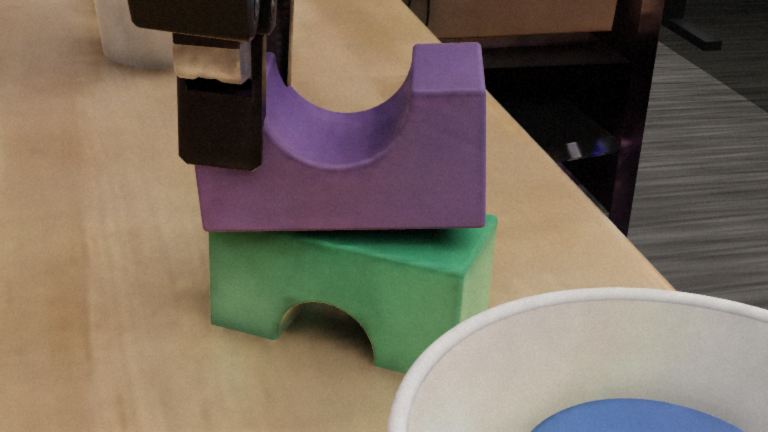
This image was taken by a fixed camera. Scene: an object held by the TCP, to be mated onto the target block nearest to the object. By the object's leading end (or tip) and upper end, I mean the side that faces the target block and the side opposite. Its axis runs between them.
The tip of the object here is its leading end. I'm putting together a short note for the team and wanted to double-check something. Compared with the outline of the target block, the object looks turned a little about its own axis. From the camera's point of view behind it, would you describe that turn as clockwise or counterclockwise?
Counterclockwise

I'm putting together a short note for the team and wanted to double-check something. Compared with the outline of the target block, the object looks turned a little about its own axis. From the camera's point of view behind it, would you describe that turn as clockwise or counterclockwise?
Counterclockwise

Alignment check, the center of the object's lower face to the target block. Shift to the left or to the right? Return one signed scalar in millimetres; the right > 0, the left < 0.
2.1

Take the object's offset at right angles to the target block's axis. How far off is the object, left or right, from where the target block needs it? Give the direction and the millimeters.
2.1 mm left

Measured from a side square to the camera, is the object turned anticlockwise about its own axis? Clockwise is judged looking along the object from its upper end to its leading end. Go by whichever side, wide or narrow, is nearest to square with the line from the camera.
No

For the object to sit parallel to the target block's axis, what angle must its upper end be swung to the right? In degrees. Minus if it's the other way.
5

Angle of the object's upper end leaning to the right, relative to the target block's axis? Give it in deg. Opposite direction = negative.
-5

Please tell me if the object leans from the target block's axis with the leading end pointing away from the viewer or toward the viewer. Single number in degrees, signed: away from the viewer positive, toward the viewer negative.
0

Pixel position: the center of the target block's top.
[355, 214]

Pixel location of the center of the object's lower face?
[348, 199]

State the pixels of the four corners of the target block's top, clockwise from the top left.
[205, 215], [263, 165], [500, 213], [463, 273]

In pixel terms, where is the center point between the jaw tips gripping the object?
[238, 138]

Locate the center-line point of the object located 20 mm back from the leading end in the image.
[344, 133]

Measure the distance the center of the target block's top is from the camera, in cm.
30.6 cm

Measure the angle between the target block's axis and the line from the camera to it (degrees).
63

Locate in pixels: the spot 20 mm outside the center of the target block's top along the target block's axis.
[357, 149]

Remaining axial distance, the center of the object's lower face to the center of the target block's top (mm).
4.9 mm

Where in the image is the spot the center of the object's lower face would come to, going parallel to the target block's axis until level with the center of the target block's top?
[347, 215]

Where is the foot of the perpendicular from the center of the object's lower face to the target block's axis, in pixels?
[355, 199]

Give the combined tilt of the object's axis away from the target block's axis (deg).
5
